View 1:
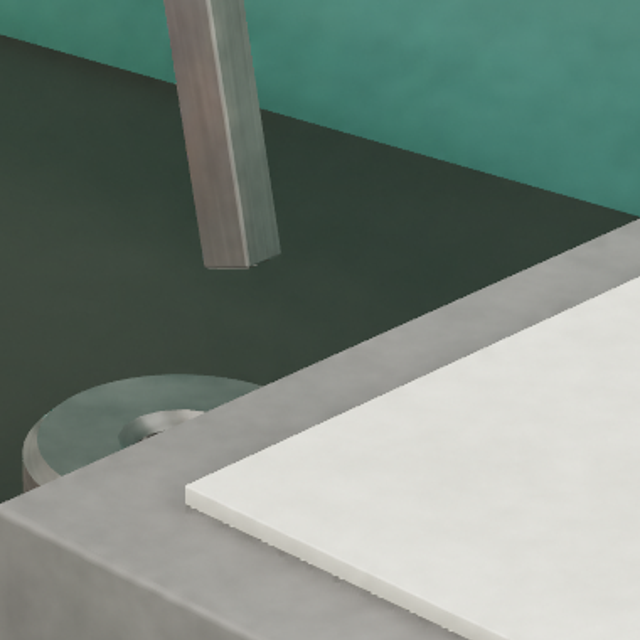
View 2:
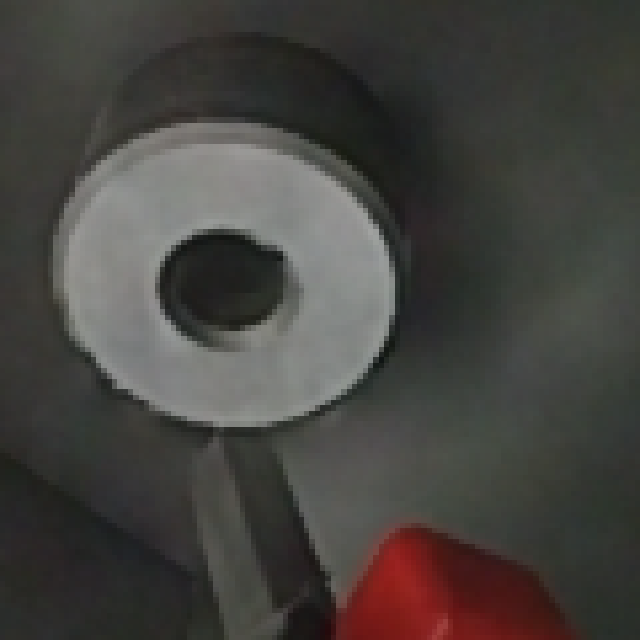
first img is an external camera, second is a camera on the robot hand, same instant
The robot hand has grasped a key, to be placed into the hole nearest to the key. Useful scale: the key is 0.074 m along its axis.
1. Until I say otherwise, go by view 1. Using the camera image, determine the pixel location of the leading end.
[243, 262]

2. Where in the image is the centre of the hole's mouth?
[182, 438]

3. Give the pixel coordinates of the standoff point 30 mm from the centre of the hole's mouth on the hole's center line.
[184, 239]

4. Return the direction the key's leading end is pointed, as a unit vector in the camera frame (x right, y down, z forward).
[0.15, 0.96, 0.25]

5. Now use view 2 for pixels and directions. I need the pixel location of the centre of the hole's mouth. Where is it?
[228, 291]

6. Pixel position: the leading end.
[232, 468]

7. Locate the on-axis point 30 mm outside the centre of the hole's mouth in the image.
[205, 431]

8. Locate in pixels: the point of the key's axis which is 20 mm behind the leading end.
[258, 551]

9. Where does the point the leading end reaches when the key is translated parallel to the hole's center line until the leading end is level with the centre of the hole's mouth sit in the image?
[248, 345]

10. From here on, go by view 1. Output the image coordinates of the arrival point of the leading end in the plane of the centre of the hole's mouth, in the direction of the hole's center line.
[239, 434]

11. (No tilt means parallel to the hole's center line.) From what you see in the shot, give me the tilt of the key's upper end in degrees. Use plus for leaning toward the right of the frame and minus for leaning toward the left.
-9.4°

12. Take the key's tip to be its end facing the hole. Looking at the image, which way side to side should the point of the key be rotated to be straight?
Left

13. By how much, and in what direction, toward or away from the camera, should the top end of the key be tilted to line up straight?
13.1° toward the camera

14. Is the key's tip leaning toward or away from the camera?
It's leaning toward the camera.

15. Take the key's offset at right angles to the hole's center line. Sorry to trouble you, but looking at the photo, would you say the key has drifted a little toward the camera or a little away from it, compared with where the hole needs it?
away

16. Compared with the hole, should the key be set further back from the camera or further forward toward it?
Further forward
